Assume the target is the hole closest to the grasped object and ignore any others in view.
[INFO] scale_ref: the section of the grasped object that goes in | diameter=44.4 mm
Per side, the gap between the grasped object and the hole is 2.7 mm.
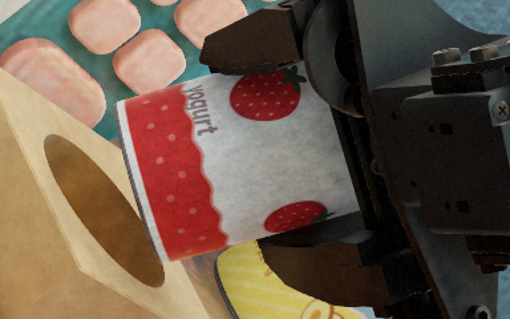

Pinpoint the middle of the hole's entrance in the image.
[105, 210]
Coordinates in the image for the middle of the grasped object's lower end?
[136, 184]
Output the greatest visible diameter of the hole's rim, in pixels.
189 px
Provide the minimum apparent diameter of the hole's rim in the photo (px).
50 px
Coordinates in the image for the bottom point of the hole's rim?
[162, 285]
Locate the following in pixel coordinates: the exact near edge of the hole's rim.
[84, 225]
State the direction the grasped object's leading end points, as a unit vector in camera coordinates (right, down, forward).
[-0.95, 0.27, 0.12]
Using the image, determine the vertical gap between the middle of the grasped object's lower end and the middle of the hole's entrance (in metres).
0.0114 m
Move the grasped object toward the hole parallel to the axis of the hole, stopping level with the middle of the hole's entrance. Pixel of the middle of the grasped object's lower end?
[103, 209]
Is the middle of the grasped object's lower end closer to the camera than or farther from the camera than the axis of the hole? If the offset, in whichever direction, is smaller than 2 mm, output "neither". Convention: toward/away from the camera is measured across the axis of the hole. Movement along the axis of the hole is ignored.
neither
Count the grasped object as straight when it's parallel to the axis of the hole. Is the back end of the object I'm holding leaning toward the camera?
No.
